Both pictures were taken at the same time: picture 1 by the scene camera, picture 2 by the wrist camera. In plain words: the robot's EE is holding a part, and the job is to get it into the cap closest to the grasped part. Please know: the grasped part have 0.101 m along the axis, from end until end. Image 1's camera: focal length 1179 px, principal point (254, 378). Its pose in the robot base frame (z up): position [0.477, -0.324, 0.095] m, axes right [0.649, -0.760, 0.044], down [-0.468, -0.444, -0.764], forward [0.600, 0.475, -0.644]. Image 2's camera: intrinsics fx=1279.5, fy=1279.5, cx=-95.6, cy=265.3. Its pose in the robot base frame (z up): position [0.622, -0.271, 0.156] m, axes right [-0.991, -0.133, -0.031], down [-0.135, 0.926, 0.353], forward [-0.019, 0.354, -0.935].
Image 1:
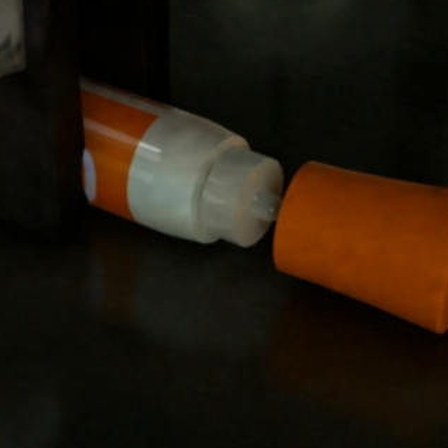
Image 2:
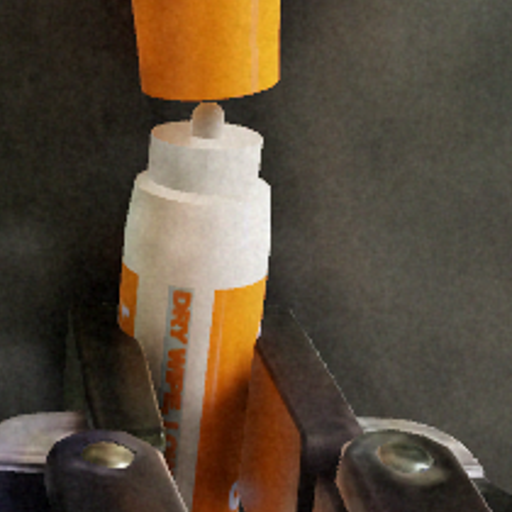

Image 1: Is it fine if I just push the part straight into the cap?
No. Swing the part's back end 4° toward the bottom of the picture and 7° toward the viewer, pivoting on its leading end. Then slide it straight in.
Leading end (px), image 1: (282, 212)
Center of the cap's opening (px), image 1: (297, 216)
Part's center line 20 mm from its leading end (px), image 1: (164, 168)
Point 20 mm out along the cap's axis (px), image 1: (167, 179)
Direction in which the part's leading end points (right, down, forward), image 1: [0.83, 0.37, -0.41]
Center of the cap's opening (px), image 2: (209, 83)
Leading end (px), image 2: (209, 102)
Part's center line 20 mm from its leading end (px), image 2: (193, 262)
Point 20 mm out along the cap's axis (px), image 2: (215, 245)
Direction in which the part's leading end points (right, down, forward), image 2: [0.01, -0.93, -0.37]
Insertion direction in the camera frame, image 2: [-0.12, -0.93, -0.35]
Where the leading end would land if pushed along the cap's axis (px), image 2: (209, 83)
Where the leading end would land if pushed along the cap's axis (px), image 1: (297, 216)
